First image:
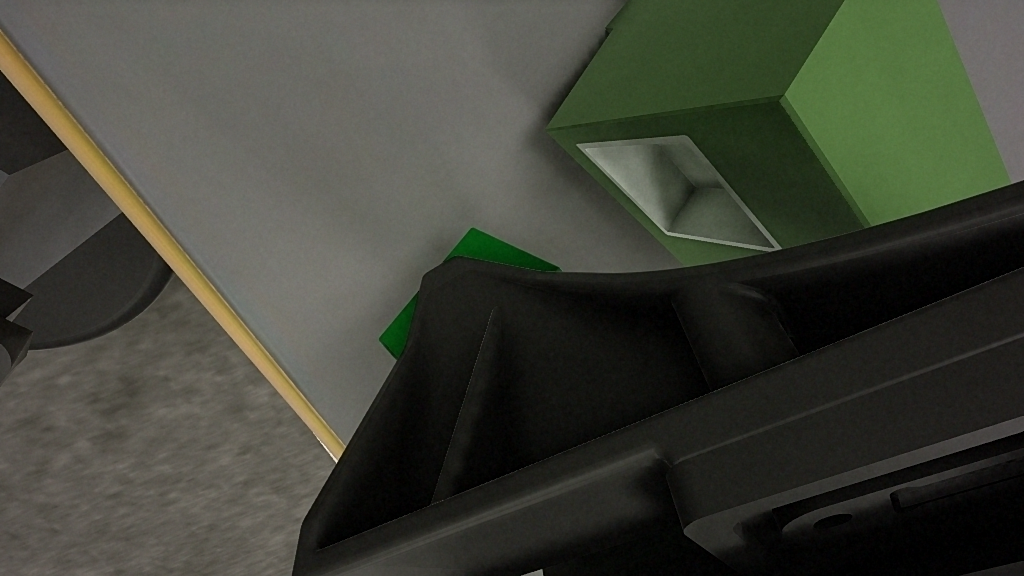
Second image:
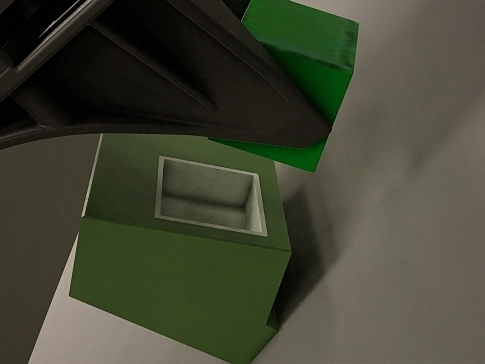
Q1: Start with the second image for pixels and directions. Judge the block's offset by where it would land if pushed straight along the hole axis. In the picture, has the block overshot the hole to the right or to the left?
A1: It has overshot to the right.

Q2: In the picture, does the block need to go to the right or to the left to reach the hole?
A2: It needs to go to the left.

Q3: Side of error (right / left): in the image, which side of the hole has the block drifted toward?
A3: Right

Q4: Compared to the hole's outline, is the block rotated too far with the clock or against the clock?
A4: with

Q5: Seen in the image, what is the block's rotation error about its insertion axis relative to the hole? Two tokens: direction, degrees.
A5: clockwise 13

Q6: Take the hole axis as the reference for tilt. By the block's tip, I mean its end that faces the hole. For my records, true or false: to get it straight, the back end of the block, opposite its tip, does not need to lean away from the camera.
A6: False

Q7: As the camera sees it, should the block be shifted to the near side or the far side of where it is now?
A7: the far side

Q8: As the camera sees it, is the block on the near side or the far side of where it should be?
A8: the near side
